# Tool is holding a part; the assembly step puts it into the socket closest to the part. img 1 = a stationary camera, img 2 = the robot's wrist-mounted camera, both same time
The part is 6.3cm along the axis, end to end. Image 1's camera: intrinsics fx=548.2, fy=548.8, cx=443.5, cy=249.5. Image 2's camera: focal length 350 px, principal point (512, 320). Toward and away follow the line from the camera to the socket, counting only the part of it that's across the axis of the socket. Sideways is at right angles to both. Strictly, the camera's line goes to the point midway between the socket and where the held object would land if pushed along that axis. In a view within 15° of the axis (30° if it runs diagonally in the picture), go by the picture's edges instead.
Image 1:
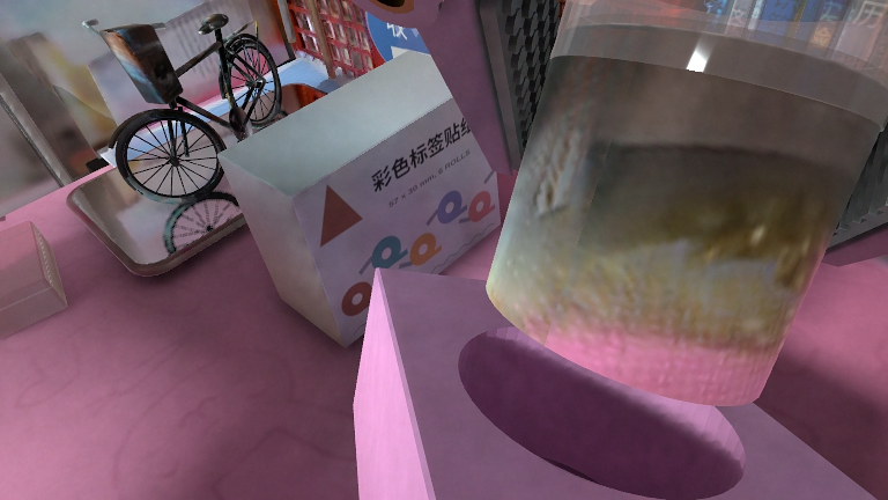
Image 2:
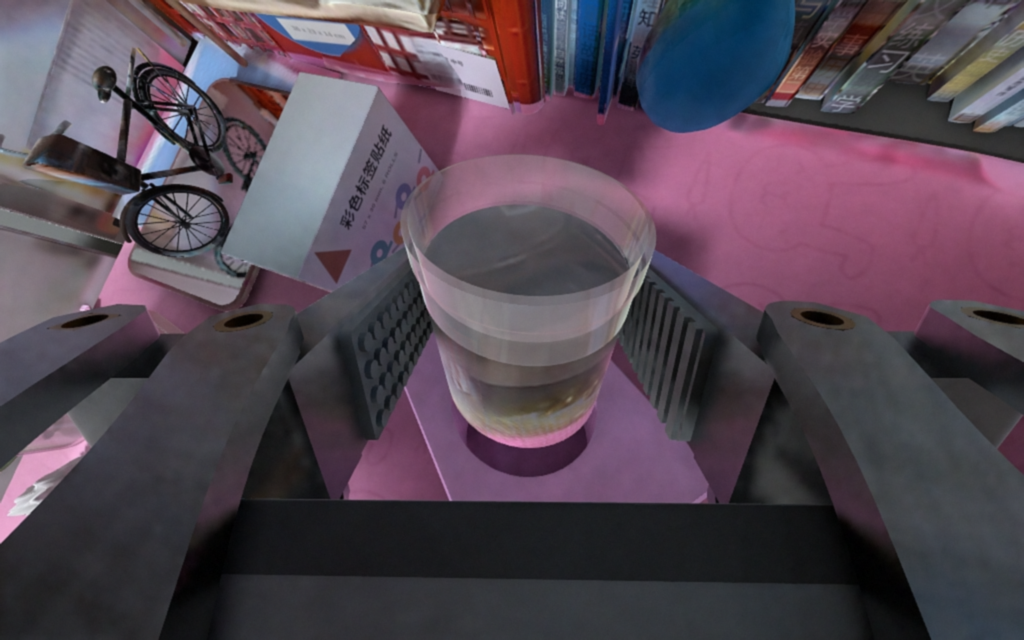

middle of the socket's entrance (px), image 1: (592, 391)
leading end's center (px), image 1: (612, 326)
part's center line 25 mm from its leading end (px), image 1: (657, 201)
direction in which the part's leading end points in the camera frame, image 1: [-0.24, 0.93, 0.26]
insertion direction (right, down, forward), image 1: [-0.19, 0.95, 0.26]
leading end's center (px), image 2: (521, 371)
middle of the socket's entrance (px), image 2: (522, 396)
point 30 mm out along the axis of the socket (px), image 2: (518, 349)
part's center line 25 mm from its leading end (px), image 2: (522, 324)
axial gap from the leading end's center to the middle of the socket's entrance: 13 mm
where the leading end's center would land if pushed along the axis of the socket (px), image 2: (523, 390)
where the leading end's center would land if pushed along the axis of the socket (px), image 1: (594, 386)

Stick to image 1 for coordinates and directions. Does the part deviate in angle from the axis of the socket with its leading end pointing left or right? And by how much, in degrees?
3° left

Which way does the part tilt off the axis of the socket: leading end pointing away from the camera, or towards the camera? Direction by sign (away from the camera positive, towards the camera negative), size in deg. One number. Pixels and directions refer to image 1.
-1

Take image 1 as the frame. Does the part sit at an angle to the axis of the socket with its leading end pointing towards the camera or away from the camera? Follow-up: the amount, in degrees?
1° towards

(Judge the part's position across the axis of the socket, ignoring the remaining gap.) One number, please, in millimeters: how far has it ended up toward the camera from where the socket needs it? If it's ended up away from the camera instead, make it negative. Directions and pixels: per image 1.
-3 mm

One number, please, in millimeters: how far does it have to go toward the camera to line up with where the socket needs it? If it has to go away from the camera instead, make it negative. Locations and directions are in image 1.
+3 mm

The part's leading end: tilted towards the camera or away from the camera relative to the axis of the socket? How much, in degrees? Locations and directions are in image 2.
1° towards
